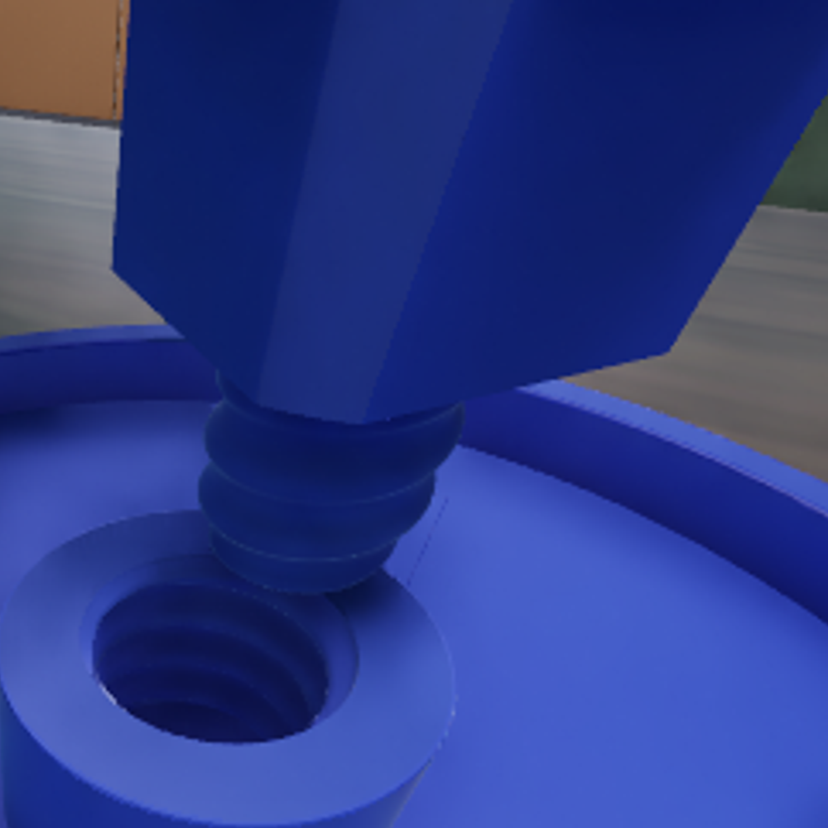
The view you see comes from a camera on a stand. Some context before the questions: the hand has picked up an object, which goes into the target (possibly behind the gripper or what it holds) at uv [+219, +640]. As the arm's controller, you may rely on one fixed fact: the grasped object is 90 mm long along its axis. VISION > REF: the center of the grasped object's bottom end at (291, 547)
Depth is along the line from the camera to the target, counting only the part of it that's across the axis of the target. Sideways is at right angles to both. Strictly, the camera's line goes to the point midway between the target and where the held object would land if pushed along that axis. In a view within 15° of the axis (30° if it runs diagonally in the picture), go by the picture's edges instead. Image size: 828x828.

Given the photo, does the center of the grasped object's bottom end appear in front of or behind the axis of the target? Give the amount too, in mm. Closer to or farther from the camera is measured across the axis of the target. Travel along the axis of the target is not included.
behind, 15.8 mm
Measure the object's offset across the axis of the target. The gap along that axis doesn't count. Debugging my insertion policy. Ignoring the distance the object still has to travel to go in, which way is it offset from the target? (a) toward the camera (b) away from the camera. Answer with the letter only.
b
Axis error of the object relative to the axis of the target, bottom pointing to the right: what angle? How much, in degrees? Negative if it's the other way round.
-1
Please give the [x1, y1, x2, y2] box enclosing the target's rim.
[87, 558, 359, 742]
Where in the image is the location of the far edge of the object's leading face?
(303, 501)
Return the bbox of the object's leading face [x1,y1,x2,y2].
[207, 499, 379, 602]
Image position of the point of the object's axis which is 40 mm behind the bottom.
(434, 81)
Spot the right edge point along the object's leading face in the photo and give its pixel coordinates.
(380, 564)
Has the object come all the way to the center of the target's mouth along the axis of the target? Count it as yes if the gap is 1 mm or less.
yes
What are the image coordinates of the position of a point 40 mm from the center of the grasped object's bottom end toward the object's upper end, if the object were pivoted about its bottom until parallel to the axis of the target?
(427, 80)
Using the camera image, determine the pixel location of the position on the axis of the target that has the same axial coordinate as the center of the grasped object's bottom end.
(220, 635)
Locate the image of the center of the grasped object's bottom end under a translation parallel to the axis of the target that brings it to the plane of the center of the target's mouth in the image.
(290, 552)
